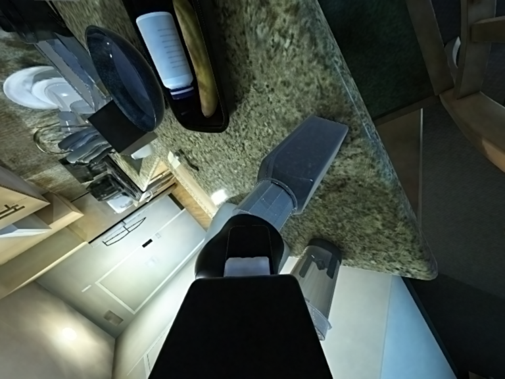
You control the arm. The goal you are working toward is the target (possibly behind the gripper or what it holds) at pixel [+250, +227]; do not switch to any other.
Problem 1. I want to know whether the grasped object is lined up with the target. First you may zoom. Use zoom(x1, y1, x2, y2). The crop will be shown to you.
zoom(220, 170, 340, 290)
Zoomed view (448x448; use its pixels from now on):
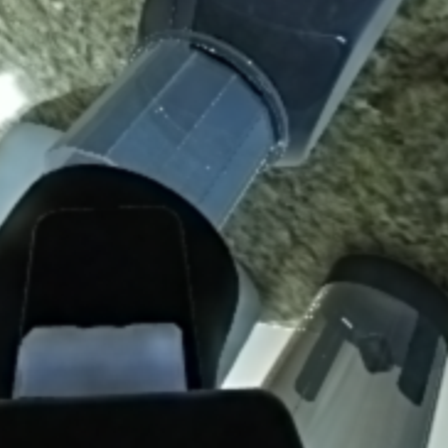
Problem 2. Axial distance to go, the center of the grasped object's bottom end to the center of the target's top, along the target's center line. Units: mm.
10.6 mm
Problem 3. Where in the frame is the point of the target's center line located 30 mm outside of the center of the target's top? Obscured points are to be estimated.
[23, 330]
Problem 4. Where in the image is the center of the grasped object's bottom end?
[121, 262]
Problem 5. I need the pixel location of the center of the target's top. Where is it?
[114, 216]
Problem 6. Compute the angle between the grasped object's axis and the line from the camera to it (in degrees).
49.7
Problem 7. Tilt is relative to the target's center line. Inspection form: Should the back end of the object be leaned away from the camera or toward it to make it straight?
The back end should be leaned 19.2° away from the camera.
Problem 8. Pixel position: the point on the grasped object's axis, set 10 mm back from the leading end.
[100, 300]
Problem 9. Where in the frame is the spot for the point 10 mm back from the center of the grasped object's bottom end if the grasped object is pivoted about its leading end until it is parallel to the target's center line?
[90, 303]
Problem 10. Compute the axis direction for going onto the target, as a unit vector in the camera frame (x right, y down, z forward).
[0.57, -0.60, 0.56]
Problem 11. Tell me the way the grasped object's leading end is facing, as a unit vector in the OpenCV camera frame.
[0.37, -0.45, 0.81]
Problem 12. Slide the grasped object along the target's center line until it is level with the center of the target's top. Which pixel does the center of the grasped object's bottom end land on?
[150, 223]
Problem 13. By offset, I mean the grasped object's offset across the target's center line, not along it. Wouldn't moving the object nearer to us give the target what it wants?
No
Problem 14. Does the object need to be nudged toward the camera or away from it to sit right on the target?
Away from it
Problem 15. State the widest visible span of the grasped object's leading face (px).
241
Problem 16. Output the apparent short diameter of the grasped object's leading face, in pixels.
160
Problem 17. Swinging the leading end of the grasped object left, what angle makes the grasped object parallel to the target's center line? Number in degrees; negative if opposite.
-6.1
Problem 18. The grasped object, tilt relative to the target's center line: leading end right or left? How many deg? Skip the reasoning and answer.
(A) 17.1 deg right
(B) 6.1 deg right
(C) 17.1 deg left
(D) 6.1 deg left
D
